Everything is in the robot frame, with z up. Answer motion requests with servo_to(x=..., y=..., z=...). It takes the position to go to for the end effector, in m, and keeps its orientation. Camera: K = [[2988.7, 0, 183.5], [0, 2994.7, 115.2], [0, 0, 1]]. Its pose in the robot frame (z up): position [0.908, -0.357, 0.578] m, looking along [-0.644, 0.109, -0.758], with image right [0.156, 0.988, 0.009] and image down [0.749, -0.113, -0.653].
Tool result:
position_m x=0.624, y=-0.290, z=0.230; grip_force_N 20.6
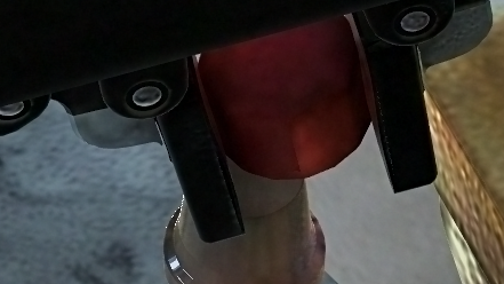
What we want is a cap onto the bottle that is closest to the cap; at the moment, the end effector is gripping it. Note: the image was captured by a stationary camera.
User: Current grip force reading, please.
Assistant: 20.6 N
